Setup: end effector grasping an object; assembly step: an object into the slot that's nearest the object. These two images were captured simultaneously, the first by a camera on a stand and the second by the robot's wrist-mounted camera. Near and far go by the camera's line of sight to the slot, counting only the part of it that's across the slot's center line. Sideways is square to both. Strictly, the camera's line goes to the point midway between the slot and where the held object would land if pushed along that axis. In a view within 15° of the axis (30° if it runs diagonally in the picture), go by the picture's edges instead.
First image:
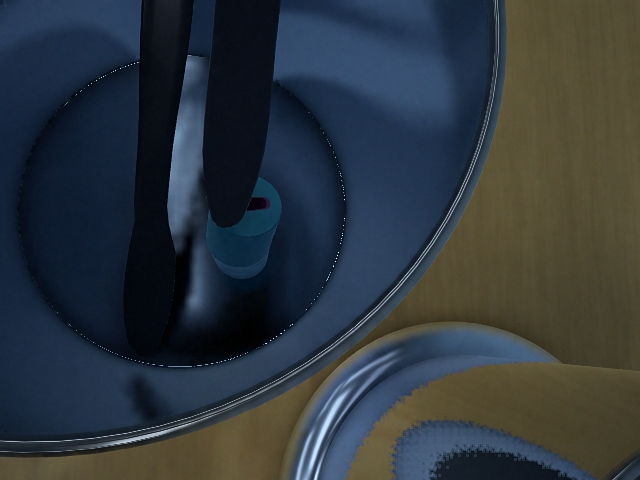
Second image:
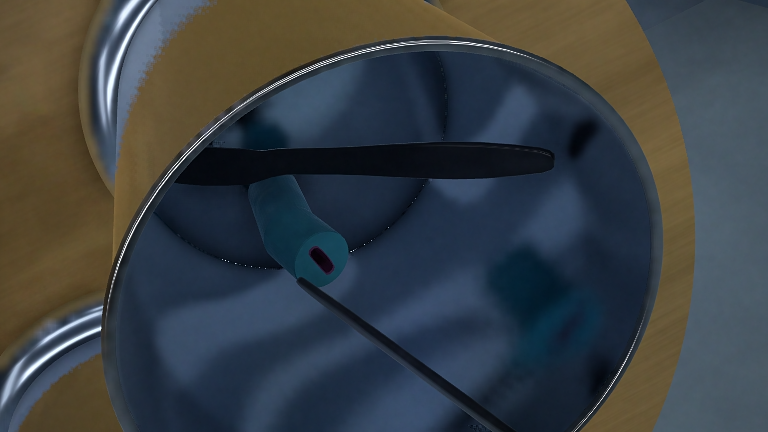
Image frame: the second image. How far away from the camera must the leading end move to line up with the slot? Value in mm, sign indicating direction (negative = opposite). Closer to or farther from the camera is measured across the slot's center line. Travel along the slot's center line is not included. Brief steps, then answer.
The second image: leading end at (301, 282), slot at (322, 260)
The first image: leading end at (227, 222), slot at (246, 204)
Let g be the gap along the axis, d the offset away from the second image's camera, and s the offset downward in the second image
s ≈ 9.5 mm
In the second image it looks -0.4 mm out along the axis: 0.65 g + 0.76 d - 0.02 s = -0.4
In the first image it looks -3.8 mm across the axis (right is positive): 0.89 d + 0.45 s = -3.8
Solving: g = 10.3 mm, d = -9.1 mm
=> 9.1

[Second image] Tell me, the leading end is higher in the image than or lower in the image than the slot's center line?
Lower

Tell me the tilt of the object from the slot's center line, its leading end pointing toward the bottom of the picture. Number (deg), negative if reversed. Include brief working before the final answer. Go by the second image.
Leading end at (301, 282)
50 mm back along its center line: (400, 354)
If it were straight, that would be at (393, 366)
The difference has a component of 13.5 px toward the top of the picture
At about 3.88 px/mm, that's 13.5 / 3.88 = 3.5 mm
Its rear end leans asin(3.5 / 50) = 4° that way, so its leading end points toward the bottom of the picture
=> 4
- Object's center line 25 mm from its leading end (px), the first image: (231, 165)
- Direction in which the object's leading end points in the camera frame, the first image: [-0.19, 0.48, 0.86]
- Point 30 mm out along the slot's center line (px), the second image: (372, 301)
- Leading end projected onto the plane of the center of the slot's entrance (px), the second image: (286, 268)
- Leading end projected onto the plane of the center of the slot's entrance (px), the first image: (224, 239)
